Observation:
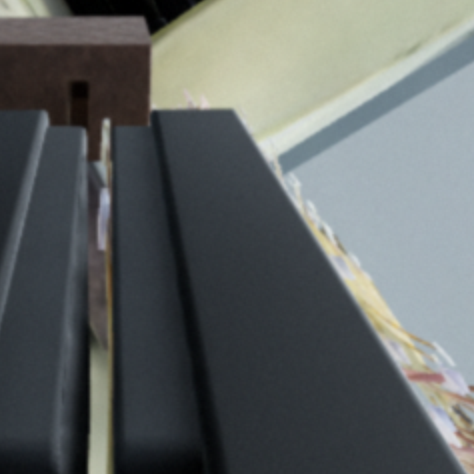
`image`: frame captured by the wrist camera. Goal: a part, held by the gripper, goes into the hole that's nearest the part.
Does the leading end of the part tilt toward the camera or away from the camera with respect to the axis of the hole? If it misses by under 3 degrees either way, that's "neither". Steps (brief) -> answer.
If it were straight, the part would be seen about 19° from end-on
It's seen about 18° from end-on
Its back end leans 19 - 18 = 1° toward the camera, so its leading end points away from the camera
So: neither
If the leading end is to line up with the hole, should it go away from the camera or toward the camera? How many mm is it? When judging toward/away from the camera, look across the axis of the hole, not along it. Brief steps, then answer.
Leading end at [104, 137], hole at [78, 106]
Gap along the axis ≈ 2.3 mm
Pushed straight in, it lands at [104, 133]
Its miss has a component of 25.8 px away from the camera
Scale that way ≈ 5.06 px/mm
Offset = 25.8 / 5.06 = 5.1 mm
So: toward, 5.1 mm
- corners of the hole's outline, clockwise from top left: [67, 80], [88, 80], [88, 132], [67, 132]
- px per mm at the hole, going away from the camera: 5.1
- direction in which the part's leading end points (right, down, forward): [0.01, -0.34, 0.94]
